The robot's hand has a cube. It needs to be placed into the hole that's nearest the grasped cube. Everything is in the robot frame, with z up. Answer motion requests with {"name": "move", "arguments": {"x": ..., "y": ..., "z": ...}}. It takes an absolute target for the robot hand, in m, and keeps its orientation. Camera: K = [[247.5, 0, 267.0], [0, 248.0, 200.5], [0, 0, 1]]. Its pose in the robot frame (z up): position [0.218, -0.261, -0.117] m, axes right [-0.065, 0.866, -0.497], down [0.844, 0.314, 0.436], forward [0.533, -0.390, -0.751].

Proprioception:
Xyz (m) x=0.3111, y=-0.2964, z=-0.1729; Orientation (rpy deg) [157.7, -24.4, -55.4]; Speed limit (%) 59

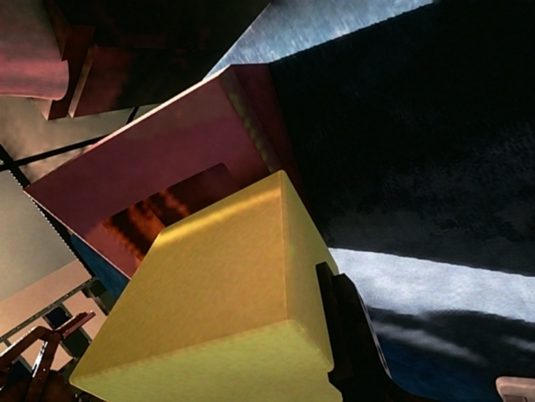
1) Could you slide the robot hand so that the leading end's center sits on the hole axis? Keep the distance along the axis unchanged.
{"name": "move", "arguments": {"x": 0.3107, "y": -0.3212, "z": -0.1572}}
